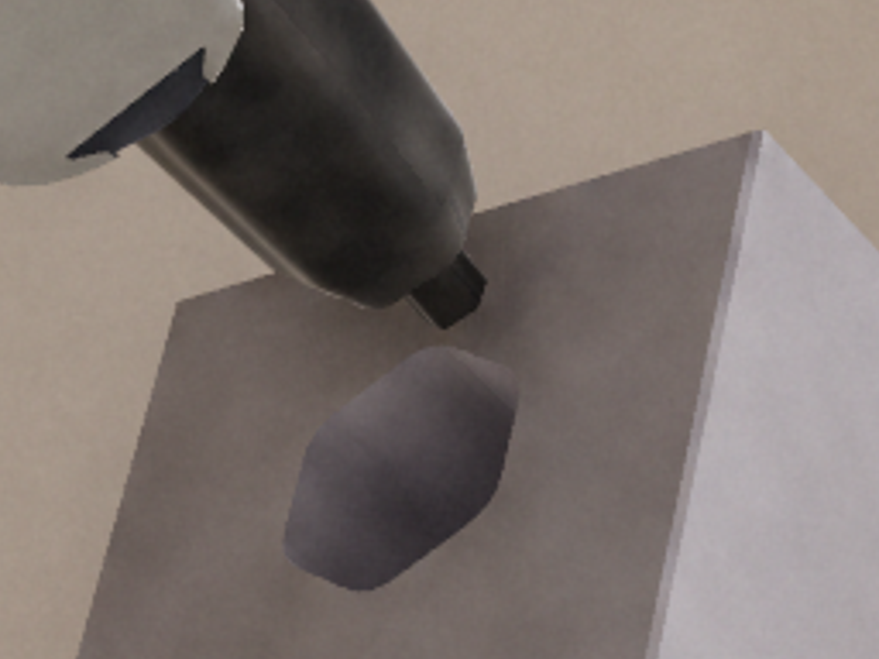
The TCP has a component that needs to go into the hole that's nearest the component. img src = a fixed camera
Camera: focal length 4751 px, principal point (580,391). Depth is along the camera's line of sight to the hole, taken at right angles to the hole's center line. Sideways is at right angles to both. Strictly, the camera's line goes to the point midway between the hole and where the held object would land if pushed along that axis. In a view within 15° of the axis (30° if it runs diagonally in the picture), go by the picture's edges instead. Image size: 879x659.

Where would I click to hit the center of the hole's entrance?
(400,466)

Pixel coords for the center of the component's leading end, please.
(454,298)

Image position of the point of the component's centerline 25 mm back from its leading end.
(259,76)

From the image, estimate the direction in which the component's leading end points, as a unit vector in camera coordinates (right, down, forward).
[0.52, 0.60, 0.61]

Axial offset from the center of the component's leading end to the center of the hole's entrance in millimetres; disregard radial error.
3 mm

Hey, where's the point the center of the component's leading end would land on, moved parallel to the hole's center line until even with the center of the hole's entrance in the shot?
(476,320)

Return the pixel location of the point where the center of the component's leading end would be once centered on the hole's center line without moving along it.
(377,445)

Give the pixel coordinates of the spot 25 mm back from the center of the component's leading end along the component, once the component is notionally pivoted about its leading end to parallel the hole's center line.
(240,93)

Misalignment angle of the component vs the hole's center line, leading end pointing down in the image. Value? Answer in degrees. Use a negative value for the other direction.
+4

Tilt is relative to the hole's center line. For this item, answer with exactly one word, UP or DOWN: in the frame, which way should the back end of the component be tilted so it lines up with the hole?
DOWN
